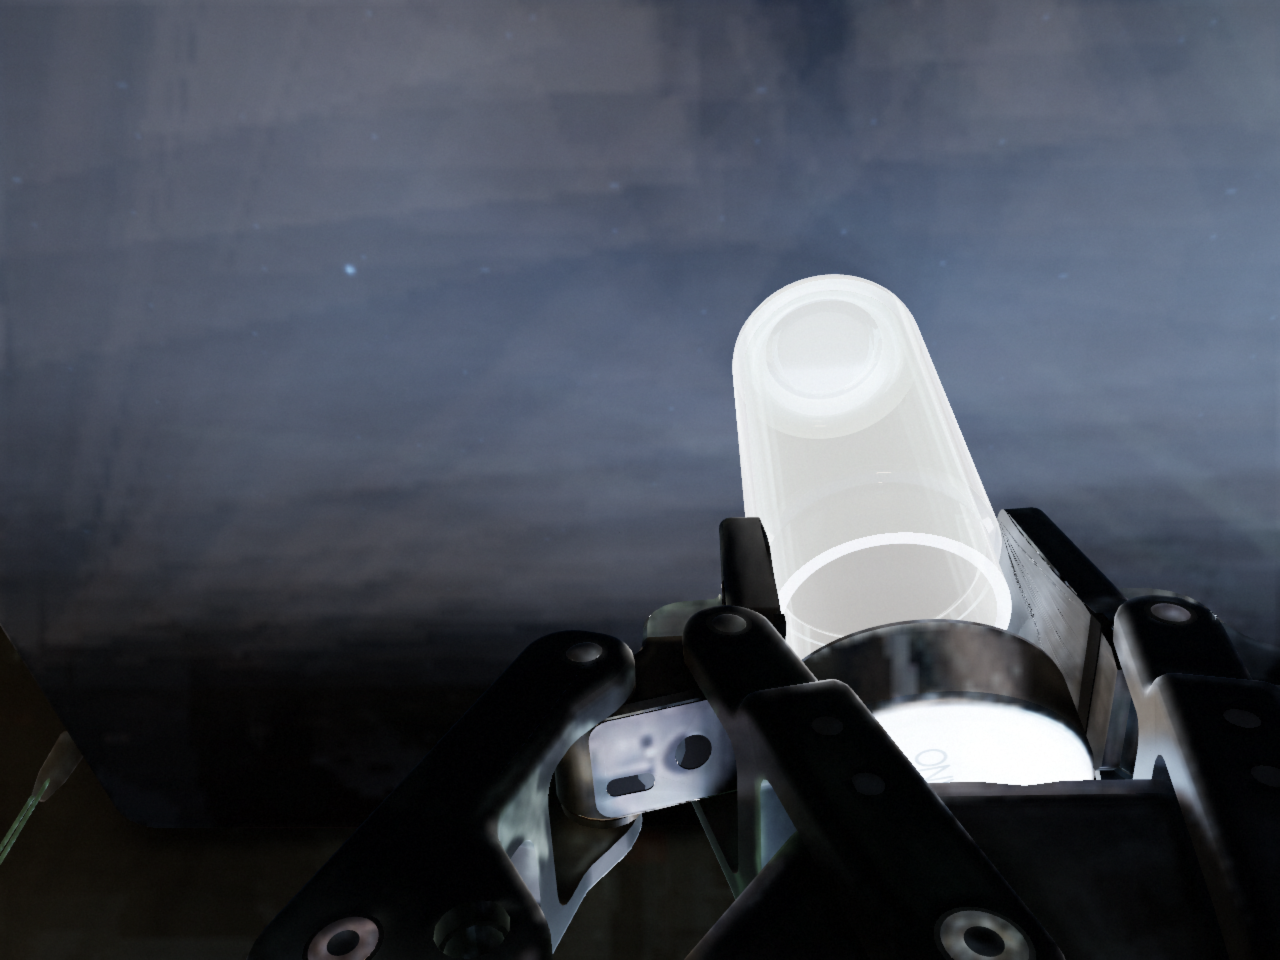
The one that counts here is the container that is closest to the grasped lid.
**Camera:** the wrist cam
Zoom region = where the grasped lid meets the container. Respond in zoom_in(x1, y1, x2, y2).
zoom_in(600, 390, 1160, 950)
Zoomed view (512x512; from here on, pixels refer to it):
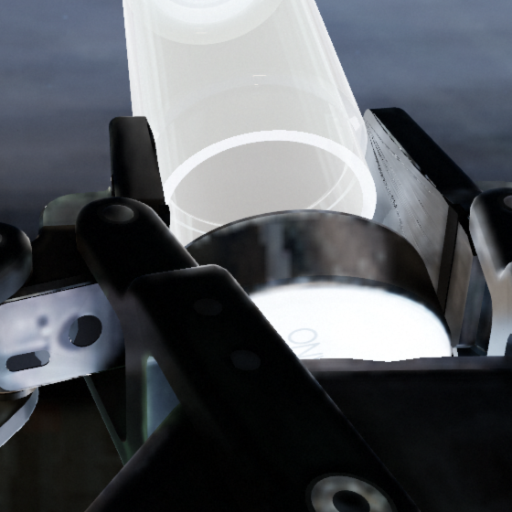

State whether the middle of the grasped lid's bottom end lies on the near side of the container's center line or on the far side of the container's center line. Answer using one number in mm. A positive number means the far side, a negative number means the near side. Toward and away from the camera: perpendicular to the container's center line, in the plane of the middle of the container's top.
3

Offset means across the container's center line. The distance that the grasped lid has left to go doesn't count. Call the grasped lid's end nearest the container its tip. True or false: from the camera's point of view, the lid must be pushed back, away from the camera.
False

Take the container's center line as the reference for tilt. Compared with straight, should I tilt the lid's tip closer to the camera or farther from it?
Farther from the camera.

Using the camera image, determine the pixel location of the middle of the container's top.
(263, 213)

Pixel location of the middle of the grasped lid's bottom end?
(284, 297)

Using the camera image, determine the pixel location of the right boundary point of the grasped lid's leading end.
(426, 274)

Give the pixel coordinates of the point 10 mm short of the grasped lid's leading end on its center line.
(296, 351)

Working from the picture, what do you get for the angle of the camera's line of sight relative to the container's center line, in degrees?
47°

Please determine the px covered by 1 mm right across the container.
5.8

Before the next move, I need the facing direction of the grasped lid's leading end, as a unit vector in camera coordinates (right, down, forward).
[0.02, -0.65, 0.76]

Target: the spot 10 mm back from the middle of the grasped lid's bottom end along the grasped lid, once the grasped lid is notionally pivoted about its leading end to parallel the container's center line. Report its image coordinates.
(296, 349)

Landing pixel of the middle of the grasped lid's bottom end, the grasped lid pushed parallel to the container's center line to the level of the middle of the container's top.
(267, 222)
